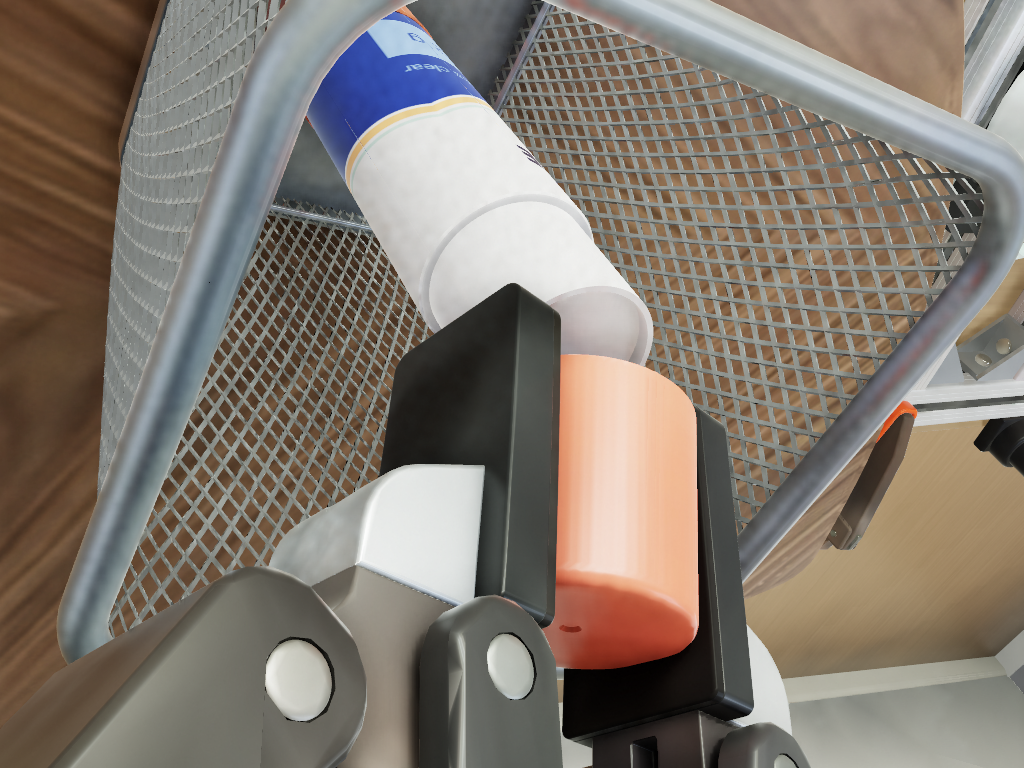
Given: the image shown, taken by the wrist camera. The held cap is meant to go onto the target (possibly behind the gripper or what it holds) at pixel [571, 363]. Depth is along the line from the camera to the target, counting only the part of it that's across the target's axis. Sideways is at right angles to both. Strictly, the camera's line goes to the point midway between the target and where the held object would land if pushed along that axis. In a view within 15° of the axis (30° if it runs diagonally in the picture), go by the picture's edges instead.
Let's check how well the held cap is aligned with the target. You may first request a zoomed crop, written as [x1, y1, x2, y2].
[410, 230, 900, 720]
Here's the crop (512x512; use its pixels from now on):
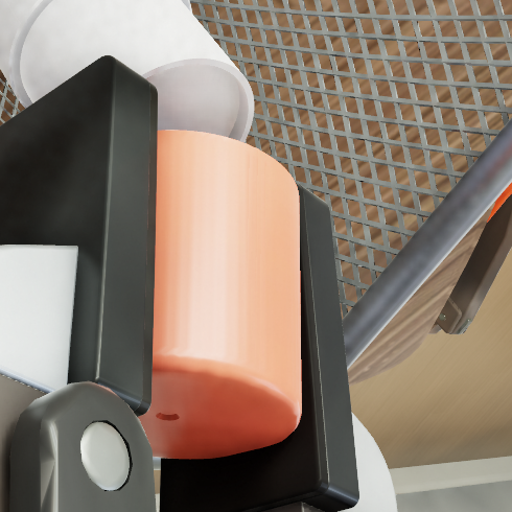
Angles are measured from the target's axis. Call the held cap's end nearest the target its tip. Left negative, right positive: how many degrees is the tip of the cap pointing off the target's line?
31°
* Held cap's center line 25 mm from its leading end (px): [167, 409]
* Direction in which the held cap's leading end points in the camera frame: [0.09, -0.83, 0.56]
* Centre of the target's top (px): [168, 139]
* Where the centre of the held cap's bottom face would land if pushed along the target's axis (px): [151, 155]
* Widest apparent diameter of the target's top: 196 px
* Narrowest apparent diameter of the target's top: 128 px
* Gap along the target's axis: 7.6 mm
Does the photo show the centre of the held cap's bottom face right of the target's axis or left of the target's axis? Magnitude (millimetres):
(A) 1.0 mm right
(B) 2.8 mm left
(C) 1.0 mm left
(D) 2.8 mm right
B
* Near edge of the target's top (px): [130, 82]
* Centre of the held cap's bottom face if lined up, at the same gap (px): [197, 181]
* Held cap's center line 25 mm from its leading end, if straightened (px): [293, 366]
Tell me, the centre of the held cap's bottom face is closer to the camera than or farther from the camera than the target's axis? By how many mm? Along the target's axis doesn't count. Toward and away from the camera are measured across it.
Farther, 0.5 mm
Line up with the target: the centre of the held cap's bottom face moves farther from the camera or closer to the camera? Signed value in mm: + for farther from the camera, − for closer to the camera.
-0.5
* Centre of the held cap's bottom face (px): [179, 197]
